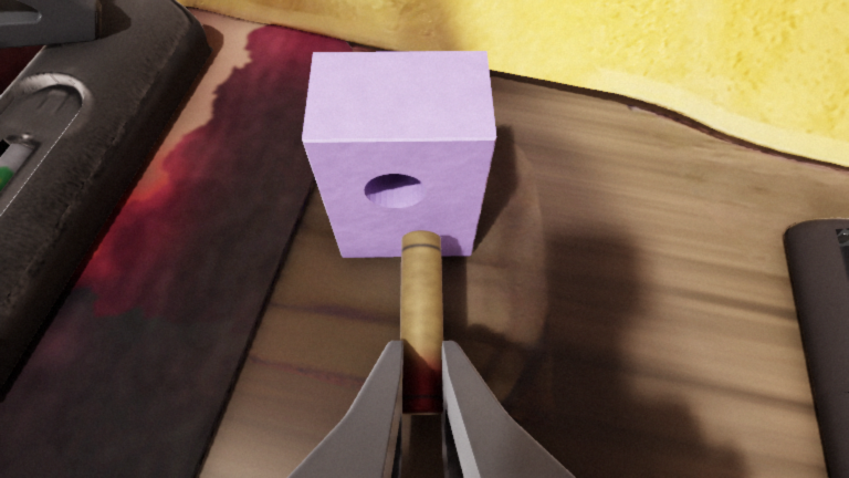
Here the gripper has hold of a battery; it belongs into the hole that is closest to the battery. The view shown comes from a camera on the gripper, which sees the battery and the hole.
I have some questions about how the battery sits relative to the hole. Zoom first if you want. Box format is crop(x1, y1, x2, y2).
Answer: crop(250, 160, 510, 420)
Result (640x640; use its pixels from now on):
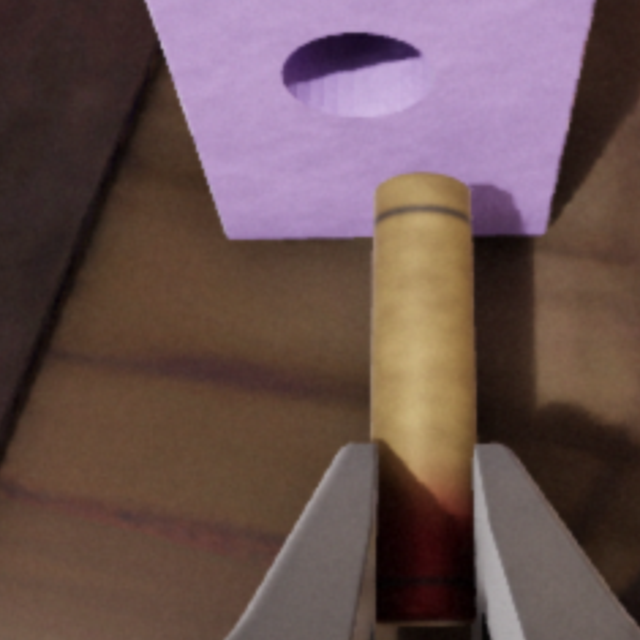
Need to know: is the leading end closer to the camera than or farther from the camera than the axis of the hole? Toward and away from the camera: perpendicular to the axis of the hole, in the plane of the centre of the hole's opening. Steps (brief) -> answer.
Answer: Leading end at (422,180), hole at (358,77)
Gap along the axis ≈ 7.6 mm
Pushed straight in, it lands at (421,118)
Its miss has a component of 41.6 px farther from the camera
Scale that way ≈ 5.07 px/mm
Offset = 41.6 / 5.07 = 8.2 mm
Final answer: Farther
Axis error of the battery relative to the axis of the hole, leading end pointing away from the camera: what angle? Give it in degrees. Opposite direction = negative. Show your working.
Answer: If it were straight, the battery would be seen about 62° from end-on
It's seen about 66° from end-on
Its tail end leans 66 - 62 = 4° farther from the camera, so its leading end points closer to the camera
Final answer: -4
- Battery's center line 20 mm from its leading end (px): (423,363)
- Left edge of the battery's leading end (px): (374,180)
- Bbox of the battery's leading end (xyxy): [374, 159, 469, 199]
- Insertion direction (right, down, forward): [-0.02, -0.88, 0.47]
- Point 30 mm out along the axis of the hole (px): (355,354)
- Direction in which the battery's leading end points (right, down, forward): [-0.01, -0.91, 0.40]
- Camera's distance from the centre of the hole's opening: 12.1 cm
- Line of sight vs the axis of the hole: 57°
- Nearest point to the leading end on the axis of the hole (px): (357,141)
